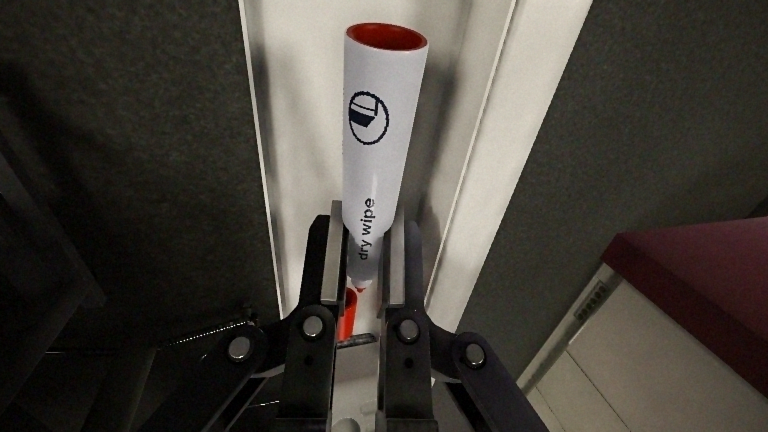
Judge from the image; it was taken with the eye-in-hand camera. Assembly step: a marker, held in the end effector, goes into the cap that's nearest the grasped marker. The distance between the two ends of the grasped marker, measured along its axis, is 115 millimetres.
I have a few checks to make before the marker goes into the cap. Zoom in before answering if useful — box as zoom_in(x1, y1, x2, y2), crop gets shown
zoom_in(300, 210, 420, 330)
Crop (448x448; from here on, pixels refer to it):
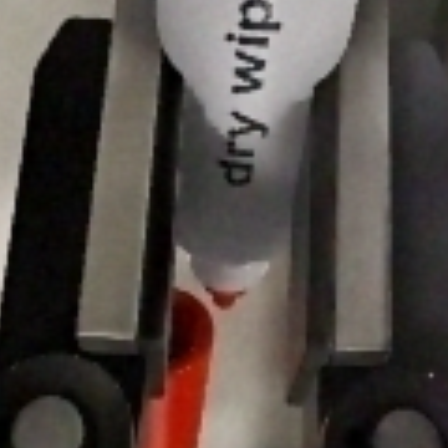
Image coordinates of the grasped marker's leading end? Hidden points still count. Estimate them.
(223, 306)
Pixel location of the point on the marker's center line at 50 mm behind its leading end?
(249, 65)
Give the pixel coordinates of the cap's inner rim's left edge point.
(114, 326)
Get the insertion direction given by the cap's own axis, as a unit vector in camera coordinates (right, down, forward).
[-0.10, 0.82, 0.57]
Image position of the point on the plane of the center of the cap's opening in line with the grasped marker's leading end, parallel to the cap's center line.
(220, 340)
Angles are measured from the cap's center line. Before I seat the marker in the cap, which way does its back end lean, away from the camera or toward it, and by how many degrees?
Toward the camera, by 12 degrees.
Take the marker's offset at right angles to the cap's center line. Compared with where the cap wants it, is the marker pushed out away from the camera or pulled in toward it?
Pulled in
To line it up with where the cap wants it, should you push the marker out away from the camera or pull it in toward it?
Push out
